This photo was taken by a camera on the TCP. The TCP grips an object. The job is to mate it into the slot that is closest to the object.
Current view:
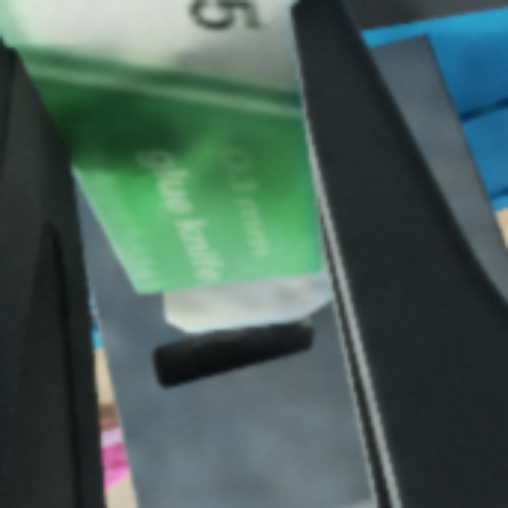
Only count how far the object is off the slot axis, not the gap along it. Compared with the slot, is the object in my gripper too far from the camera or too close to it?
It's too close to the camera.
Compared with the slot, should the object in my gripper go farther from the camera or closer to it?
It should go farther from the camera.
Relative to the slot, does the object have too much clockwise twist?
Yes.
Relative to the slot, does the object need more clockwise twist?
No.
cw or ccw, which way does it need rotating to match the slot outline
ccw
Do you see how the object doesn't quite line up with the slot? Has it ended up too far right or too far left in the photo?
It's ended up too far right.
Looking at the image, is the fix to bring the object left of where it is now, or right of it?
The fix is to bring it left.
